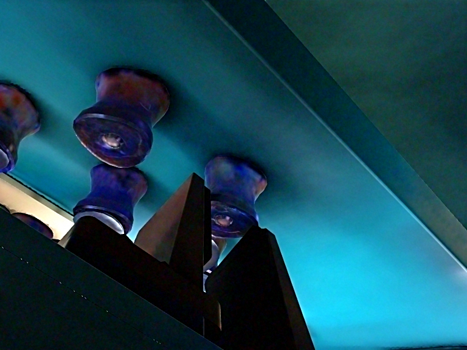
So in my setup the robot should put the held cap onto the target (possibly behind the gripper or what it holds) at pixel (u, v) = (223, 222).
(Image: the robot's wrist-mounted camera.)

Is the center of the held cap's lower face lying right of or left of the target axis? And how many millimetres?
Left, 9.2 mm
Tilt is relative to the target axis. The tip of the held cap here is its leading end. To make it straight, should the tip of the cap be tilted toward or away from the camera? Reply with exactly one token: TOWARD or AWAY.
TOWARD
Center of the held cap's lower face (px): (188, 251)
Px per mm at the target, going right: 2.9
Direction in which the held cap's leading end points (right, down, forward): [0.12, -0.55, 0.83]
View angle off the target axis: 59°
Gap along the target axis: 13.7 mm
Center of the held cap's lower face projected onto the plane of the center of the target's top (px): (197, 216)
